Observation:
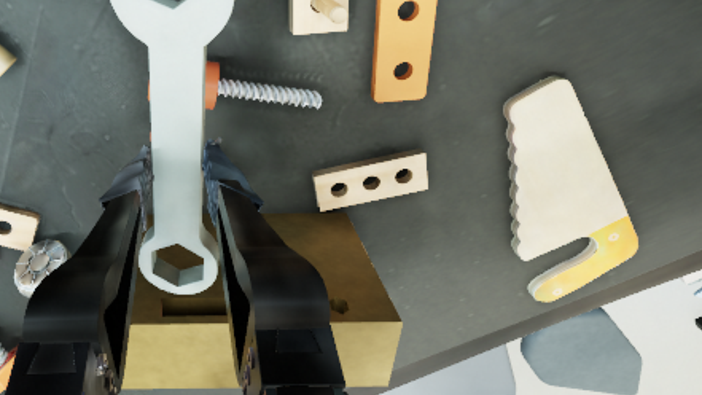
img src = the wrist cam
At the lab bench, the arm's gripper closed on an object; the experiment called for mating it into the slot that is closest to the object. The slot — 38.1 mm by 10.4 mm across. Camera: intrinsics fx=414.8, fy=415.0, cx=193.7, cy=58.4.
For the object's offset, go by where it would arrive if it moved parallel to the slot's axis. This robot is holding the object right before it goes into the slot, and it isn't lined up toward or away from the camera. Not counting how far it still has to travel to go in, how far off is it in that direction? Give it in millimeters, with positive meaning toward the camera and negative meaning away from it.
+5.1 mm
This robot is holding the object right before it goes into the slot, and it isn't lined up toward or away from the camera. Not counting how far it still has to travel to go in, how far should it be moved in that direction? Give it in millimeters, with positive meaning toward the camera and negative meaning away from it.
-5.1 mm
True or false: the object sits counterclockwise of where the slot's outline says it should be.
False.
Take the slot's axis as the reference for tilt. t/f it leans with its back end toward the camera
true
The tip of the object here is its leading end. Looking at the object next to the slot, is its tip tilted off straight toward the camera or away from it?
Its tip is tilted off away from the camera.
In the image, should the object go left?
No
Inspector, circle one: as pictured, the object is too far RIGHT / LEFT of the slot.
Left
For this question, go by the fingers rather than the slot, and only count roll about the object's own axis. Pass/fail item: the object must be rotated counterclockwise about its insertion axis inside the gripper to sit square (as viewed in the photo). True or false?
True
